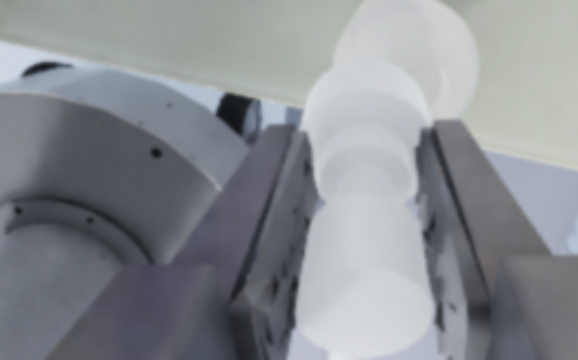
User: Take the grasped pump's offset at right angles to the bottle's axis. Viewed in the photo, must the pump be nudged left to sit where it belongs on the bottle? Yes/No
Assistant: No

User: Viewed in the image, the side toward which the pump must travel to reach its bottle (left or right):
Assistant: Right

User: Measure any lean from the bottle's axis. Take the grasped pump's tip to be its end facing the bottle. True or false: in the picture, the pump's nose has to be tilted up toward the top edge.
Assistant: False

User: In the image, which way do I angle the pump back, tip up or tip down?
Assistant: Tip down

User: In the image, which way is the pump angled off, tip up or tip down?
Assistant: Tip up
